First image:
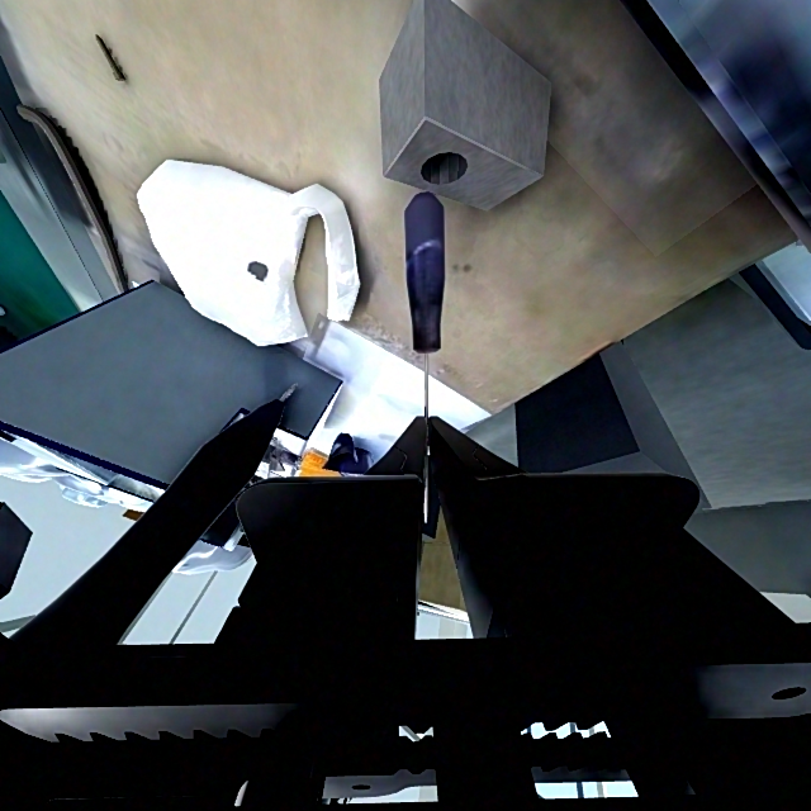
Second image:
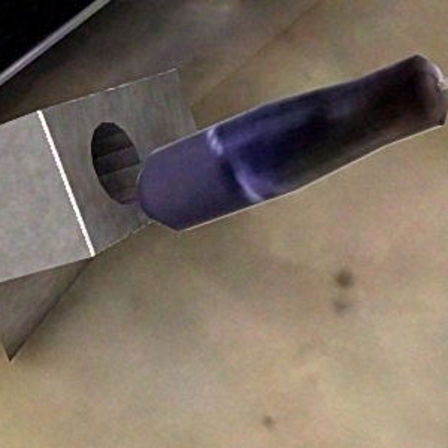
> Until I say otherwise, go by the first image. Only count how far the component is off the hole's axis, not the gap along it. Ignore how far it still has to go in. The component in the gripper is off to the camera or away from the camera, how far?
Away from the camera, 4.4 mm.
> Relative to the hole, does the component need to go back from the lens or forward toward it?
Forward toward the lens, 4.4 mm.
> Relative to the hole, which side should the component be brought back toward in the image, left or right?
Right
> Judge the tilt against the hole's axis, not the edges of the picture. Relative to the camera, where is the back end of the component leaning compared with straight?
Toward the camera
